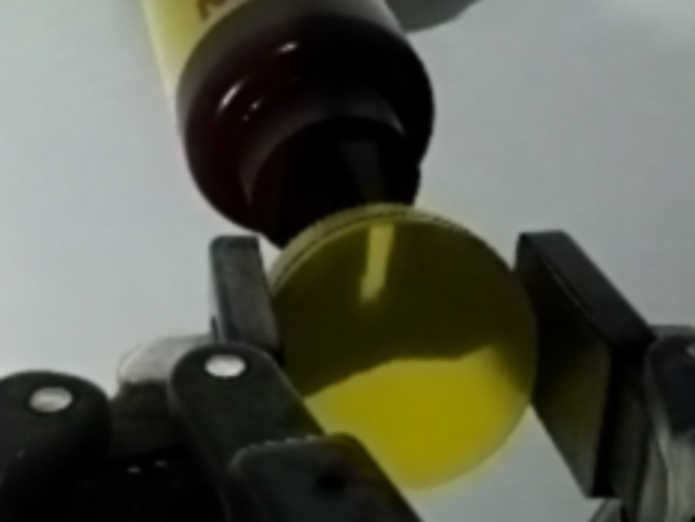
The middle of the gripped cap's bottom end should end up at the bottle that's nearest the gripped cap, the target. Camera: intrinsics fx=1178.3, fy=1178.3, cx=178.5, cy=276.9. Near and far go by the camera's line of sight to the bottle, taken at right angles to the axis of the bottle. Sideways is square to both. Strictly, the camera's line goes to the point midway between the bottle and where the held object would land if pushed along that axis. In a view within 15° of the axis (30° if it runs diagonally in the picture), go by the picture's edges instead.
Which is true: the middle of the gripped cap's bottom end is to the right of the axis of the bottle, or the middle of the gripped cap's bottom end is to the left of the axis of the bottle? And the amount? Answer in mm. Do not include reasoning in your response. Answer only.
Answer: 2.6 mm left
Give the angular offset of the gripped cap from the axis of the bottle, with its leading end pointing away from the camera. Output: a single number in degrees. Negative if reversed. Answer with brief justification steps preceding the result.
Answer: If it were straight, the gripped cap would be seen about 44° from end-on
It's seen about 17° from end-on
Its back end leans 44 - 17 = 27° nearer to the camera, so its leading end points further from the camera
=> 27
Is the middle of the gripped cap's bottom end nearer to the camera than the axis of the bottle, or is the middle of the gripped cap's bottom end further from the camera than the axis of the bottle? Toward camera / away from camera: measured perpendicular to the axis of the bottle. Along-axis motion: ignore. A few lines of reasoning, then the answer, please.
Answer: Leading end at (381, 335), bottle at (336, 191)
Gap along the axis ≈ 47.9 mm
Pushed straight on, it lands at (309, 164)
Its miss has a component of 35.0 px nearer to the camera
Scale that way ≈ 4.4 px/mm
Offset = 35.0 / 4.4 = 8.0 mm
=> Nearer
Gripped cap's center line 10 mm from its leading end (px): (394, 352)
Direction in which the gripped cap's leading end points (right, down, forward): [-0.02, -0.19, 0.98]
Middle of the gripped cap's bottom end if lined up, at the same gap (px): (411, 363)
